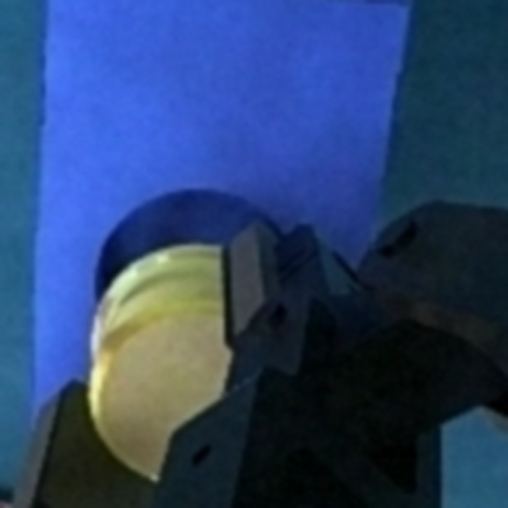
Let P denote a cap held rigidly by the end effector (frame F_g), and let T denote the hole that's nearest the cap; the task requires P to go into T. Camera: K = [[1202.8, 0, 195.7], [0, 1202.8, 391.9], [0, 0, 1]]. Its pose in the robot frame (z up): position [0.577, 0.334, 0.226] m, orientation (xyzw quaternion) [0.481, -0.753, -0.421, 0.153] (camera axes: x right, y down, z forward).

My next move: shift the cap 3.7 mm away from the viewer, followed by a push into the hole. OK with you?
Not yet. That move goes the wrong way. Move the cap 3.7 mm toward the viewer. Then slide it straight in.
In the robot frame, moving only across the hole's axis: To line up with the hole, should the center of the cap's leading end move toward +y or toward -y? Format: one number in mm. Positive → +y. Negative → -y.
-1.5
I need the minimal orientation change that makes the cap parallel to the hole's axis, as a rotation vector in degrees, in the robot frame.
[1, 0, 0]
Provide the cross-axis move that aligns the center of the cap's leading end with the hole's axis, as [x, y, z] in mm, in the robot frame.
[3.0, -1.5, -1.6]
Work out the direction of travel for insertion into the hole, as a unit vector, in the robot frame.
[-0.30, 0.35, -0.89]
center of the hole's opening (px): (195, 286)
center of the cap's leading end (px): (195, 339)
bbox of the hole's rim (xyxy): [95, 189, 296, 376]
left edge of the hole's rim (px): (93, 286)
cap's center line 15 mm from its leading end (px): (194, 380)
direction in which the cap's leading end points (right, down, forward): [0.01, -0.45, 0.89]
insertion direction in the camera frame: [0.00, -0.45, 0.89]
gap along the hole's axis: 13.8 mm
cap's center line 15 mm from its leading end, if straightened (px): (195, 380)
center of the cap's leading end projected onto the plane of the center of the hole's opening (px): (195, 306)
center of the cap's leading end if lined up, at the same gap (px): (195, 318)
